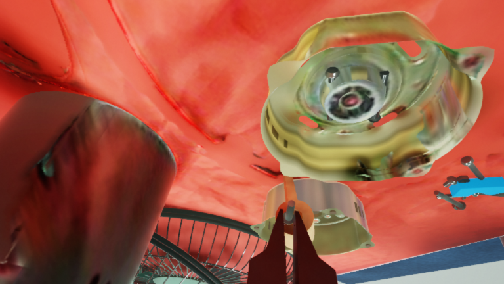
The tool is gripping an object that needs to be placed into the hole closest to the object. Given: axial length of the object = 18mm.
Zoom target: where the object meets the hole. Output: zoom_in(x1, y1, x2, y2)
zoom_in(240, 180, 340, 280)
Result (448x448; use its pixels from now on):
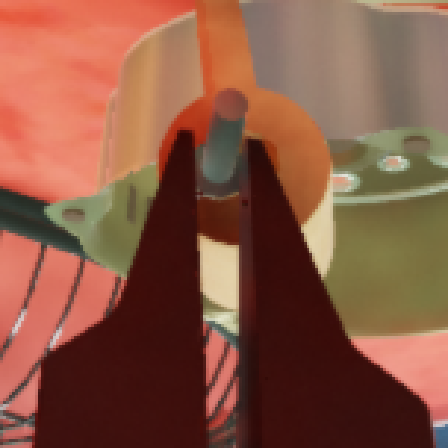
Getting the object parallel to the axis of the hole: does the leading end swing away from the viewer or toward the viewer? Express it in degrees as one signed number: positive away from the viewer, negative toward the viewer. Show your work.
Leading end at [215, 177]
10 mm back along its center line: [223, 138]
If it were straight, that would be at [207, 134]
The difference has a component of 5.3 px toward the viewer
At about 9.05 px/mm, that's 5.3 / 9.05 = 0.6 mm
Its back end leans asin(0.6 / 10) = 3° that way, so its leading end points away from the viewer
Answer: -3
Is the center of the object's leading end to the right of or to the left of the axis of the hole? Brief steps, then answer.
Leading end at [215, 177], hole at [242, 162]
Gap along the axis ≈ 4.1 mm
Pushed straight in, it lands at [218, 193]
Its miss has a component of 29.0 px to the left
Scale that way ≈ 9.0 px/mm
Offset = 29.0 / 9.0 = 3.2 mm
Answer: Left
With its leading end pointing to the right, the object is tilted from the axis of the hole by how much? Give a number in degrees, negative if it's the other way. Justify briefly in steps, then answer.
Leading end at [215, 177]
10 mm back along its center line: [223, 138]
If it were straight, that would be at [207, 134]
The difference has a component of 15.5 px to the right
At about 9.84 px/mm, that's 15.5 / 9.84 = 1.6 mm
Its back end leans asin(1.6 / 10) = 9° that way, so its leading end points to the left
Answer: -9
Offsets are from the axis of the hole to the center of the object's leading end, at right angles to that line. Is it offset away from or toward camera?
Toward
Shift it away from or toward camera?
Away
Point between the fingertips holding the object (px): [219, 141]
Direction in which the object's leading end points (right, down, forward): [0.02, 0.63, 0.78]
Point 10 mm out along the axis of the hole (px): [236, 120]
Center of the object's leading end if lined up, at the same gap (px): [240, 146]
